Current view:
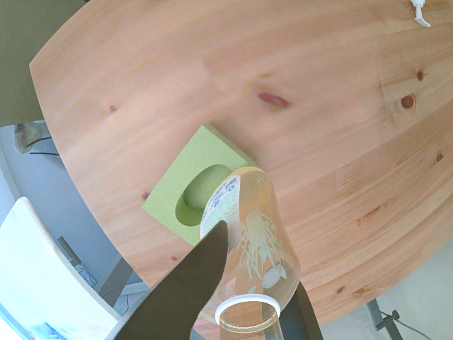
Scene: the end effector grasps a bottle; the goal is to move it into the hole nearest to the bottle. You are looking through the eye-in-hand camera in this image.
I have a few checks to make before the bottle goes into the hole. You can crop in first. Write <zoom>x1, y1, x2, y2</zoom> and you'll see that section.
<zoom>90, 70, 360, 340</zoom>
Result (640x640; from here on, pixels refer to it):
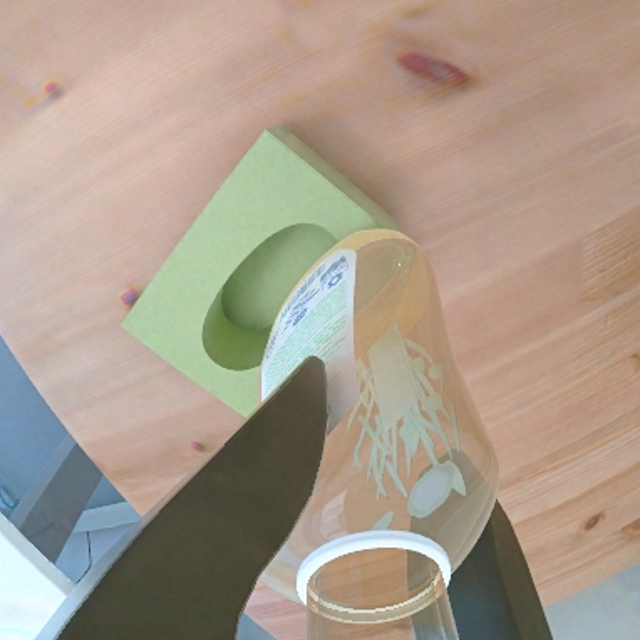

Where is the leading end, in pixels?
(339, 302)

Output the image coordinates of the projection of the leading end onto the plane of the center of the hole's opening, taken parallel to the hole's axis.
(339, 297)

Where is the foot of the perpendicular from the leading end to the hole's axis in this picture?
(266, 307)

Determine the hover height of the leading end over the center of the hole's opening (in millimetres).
5

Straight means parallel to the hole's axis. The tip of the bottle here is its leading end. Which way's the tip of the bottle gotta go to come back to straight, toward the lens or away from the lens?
Toward

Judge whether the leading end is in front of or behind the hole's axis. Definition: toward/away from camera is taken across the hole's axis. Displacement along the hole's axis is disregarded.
In front

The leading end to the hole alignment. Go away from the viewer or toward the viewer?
Away

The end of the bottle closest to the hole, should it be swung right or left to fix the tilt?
It should be swung right.

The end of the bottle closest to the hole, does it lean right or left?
It leans left.
